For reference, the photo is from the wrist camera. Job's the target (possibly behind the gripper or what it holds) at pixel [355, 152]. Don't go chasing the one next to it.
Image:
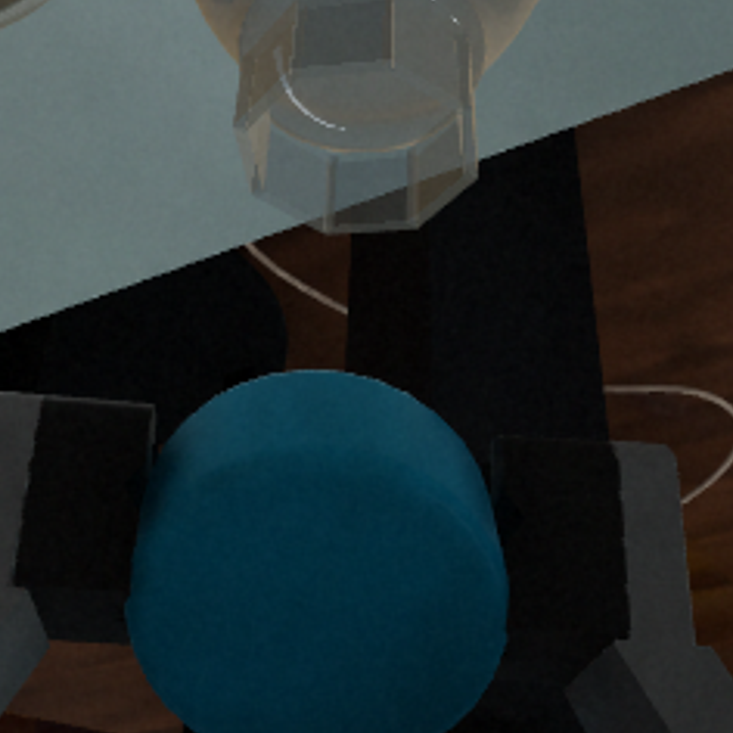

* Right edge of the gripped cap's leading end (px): [489, 527]
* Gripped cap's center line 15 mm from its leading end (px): [315, 623]
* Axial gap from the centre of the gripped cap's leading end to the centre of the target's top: 37 mm
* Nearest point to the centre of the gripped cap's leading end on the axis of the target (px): [342, 458]
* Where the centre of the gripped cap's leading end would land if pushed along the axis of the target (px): [331, 219]
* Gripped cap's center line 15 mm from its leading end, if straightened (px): [305, 678]
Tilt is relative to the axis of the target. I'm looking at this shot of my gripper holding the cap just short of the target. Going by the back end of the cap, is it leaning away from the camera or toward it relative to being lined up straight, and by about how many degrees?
Toward the camera, 26°
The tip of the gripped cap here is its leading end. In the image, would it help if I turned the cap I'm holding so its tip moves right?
Yes
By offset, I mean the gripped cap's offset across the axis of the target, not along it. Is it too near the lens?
No
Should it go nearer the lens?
Yes
